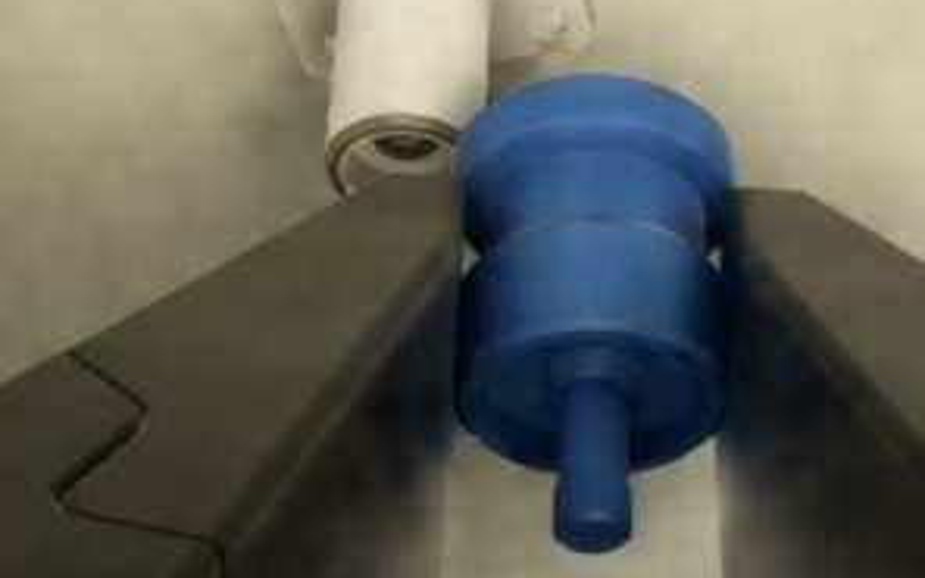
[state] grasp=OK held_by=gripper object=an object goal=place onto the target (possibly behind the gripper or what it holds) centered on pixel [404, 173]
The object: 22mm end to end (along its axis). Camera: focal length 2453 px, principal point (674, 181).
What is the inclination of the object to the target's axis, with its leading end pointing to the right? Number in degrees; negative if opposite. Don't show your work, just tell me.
0.2
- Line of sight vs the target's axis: 51.4°
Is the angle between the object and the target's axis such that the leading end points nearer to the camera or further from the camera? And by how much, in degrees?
Further, 0.3°
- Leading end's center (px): (593, 160)
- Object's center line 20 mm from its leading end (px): (592, 495)
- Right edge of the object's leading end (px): (734, 165)
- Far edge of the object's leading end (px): (586, 246)
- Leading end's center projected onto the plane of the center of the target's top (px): (593, 139)
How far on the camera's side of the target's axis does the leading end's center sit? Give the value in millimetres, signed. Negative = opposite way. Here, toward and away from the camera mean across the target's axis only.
3.3
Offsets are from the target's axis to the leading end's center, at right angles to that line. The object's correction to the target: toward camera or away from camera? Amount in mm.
Away from camera, 3.3 mm.
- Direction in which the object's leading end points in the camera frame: [-0.02, -0.78, 0.63]
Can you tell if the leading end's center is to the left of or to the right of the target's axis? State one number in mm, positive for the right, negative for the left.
9.8
